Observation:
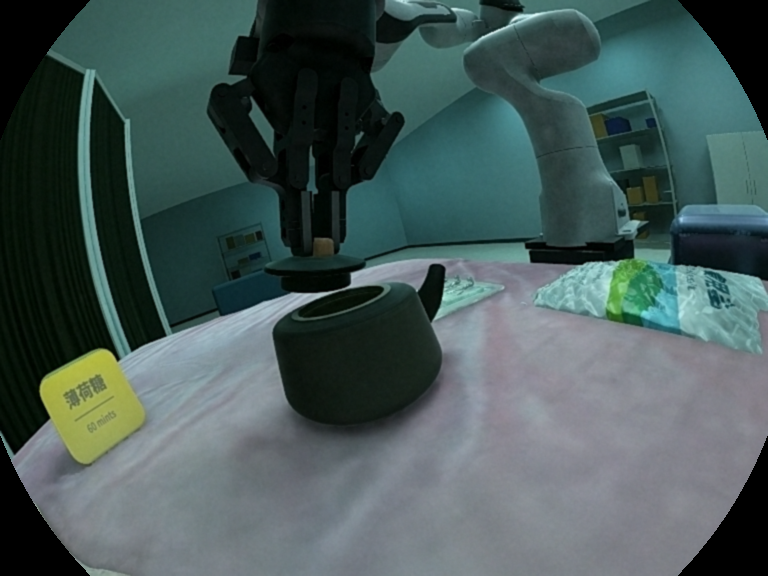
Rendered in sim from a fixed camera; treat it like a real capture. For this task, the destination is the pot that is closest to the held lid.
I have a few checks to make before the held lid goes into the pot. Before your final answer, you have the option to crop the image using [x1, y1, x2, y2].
[230, 190, 410, 370]
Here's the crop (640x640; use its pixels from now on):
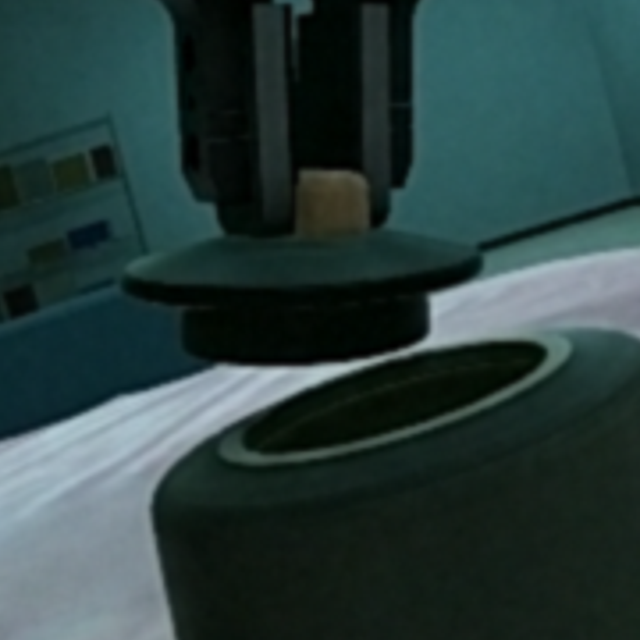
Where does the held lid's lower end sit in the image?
(305, 335)
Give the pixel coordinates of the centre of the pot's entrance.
(392, 391)
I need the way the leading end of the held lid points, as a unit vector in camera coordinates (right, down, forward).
[0.00, 0.97, 0.23]
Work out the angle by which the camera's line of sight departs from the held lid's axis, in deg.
78
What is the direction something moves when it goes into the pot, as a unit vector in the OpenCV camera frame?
[0.25, 0.94, 0.21]
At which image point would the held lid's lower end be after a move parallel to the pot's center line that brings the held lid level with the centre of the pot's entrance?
(324, 397)
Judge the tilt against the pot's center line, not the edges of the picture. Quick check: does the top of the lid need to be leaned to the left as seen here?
Yes.
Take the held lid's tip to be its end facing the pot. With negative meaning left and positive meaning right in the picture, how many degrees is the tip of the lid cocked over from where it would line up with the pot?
-14°
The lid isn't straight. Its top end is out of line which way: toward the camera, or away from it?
toward
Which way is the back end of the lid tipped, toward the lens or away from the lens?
Toward the lens
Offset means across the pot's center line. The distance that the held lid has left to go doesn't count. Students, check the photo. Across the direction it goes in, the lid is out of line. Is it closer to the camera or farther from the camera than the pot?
Farther
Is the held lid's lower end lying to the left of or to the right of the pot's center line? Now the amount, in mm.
10.9 mm left
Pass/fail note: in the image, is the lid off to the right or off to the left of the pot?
Off to the left
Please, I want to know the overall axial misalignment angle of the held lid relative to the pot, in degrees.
15
